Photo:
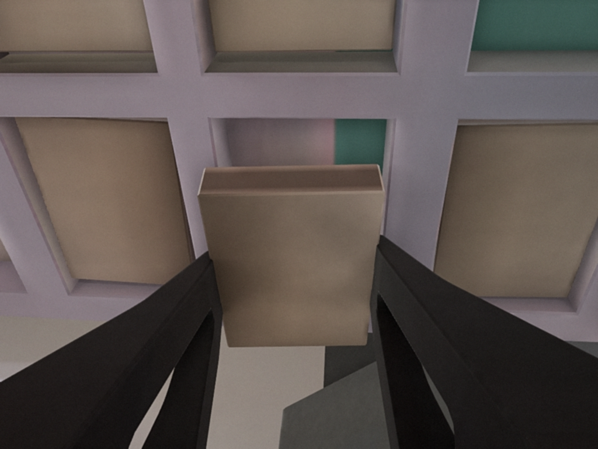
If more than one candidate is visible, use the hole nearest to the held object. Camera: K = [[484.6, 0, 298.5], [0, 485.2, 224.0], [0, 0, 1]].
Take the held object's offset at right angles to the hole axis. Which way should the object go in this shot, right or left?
It should go right.
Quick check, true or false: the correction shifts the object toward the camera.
True
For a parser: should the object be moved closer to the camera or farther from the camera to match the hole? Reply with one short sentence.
It should be moved closer to the camera.
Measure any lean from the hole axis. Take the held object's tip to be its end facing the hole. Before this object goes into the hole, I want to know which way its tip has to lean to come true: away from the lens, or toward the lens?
Away from the lens
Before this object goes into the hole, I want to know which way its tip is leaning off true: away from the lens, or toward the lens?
Toward the lens
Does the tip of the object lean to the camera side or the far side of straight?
It leans to the camera side, by 4°.
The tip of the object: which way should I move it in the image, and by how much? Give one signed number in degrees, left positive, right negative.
-5°
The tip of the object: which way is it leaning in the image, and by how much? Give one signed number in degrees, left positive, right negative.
5°
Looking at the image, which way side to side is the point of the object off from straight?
Left
